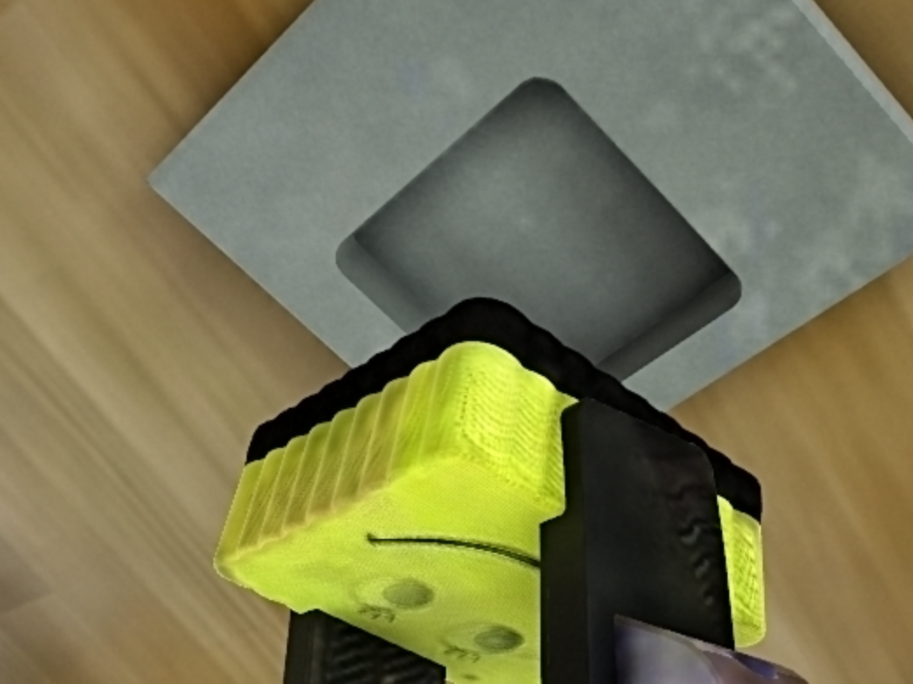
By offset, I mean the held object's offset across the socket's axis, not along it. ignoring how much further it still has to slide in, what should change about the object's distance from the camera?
make it farther
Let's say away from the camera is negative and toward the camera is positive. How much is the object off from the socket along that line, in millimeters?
+1 mm
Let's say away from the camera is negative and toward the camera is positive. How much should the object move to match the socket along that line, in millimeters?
-1 mm
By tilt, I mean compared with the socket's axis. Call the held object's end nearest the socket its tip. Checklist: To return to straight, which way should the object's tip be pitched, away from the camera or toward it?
The tip should be pitched 20° away from the camera.
